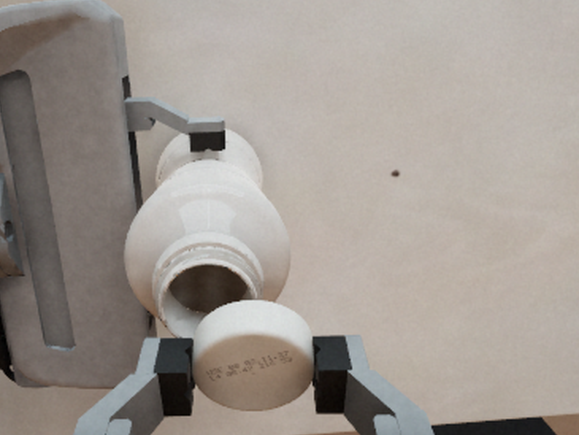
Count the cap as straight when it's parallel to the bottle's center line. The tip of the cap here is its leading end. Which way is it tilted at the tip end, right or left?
right
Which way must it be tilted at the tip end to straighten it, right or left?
left
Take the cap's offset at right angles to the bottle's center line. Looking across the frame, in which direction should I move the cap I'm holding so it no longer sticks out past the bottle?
To the left.
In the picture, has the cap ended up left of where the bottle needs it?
No
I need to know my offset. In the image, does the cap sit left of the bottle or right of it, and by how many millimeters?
Right of it, 14.0 mm
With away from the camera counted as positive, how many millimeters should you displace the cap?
-9.5 mm
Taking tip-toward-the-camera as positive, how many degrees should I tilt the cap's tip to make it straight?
-15 degrees
